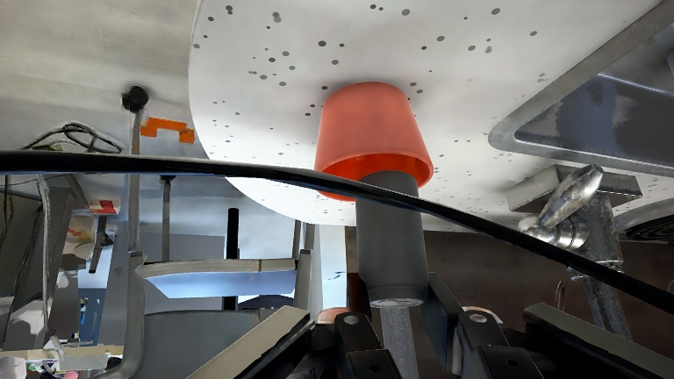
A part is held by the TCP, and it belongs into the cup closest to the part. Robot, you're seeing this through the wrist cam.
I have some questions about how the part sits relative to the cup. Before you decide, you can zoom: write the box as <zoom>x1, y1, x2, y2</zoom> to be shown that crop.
<zoom>220, 69, 530, 379</zoom>
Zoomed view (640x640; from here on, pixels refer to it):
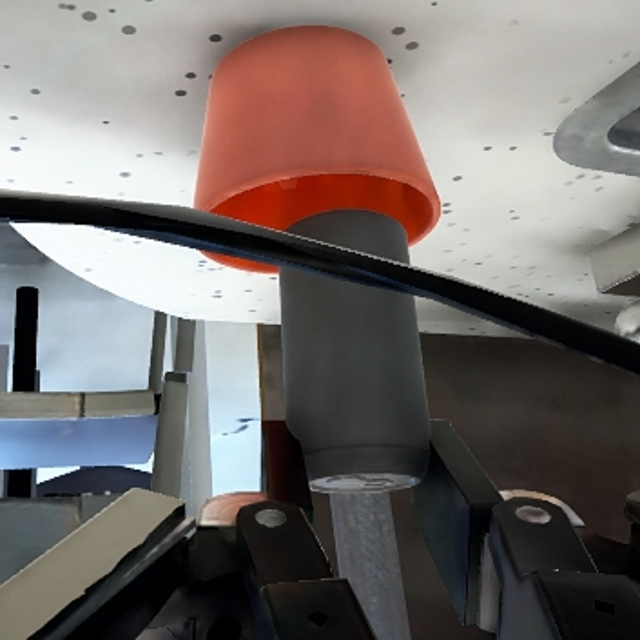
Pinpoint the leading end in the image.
[341, 233]
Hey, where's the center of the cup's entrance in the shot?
[314, 230]
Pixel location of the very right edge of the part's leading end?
[404, 228]
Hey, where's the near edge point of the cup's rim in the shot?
[306, 176]
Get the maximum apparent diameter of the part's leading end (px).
126 px
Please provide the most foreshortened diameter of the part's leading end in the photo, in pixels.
55 px
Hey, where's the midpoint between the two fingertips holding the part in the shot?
[352, 454]
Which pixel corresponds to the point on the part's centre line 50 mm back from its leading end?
[360, 466]
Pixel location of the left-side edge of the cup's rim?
[200, 243]
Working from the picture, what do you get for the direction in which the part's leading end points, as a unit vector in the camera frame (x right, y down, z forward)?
[-0.02, -0.90, 0.43]
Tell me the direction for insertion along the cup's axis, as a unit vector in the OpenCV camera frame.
[-0.06, -0.92, 0.39]
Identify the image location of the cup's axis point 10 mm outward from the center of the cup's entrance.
[319, 270]
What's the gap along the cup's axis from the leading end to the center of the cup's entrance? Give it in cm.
0.49 cm
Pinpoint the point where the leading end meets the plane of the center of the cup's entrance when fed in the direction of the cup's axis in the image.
[338, 213]
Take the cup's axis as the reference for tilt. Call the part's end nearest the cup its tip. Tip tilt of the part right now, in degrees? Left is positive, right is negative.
-2°
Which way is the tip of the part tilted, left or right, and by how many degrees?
Right, 2 degrees
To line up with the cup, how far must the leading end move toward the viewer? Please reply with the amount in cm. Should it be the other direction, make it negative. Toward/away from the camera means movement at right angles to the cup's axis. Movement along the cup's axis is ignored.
-0.75
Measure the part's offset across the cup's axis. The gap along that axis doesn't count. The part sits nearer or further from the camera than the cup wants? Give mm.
Nearer, 7.5 mm.
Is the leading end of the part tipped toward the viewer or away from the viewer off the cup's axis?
Away
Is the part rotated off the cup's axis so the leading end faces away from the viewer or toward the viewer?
Away
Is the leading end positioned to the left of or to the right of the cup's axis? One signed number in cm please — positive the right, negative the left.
0.57
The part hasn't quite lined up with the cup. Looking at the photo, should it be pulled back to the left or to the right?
It should be pulled back to the left.
